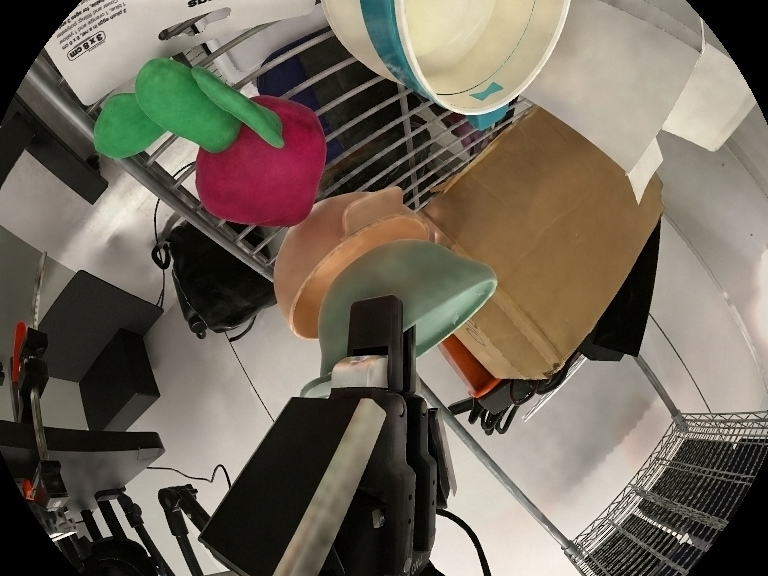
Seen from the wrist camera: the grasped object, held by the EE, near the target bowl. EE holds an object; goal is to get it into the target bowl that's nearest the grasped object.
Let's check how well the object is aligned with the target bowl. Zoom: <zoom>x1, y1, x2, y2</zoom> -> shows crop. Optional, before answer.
<zoom>200, 120, 520, 440</zoom>
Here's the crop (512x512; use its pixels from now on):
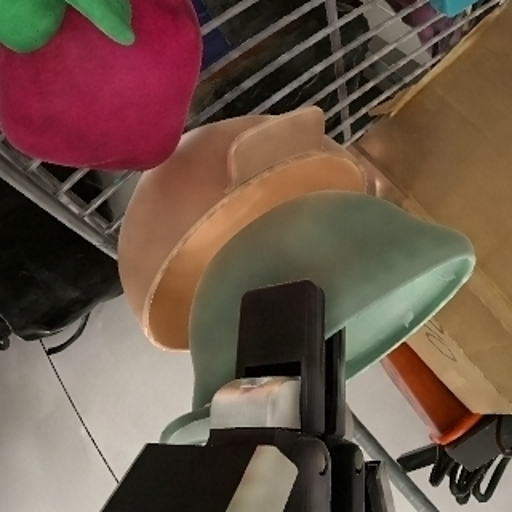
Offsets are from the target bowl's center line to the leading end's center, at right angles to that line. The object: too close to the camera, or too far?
Too close
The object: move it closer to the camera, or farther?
Farther
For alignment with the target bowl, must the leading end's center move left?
yes
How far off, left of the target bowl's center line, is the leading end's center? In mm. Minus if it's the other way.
-5.9
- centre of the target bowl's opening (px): (265, 263)
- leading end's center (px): (278, 257)
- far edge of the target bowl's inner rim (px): (293, 293)
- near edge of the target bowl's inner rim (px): (217, 211)
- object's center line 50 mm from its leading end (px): (349, 357)
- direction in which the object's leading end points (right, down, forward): [-0.54, -0.76, 0.36]
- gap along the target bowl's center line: 6.7 mm
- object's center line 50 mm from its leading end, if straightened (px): (359, 350)
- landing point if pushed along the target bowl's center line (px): (269, 246)
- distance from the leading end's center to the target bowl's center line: 12.6 mm
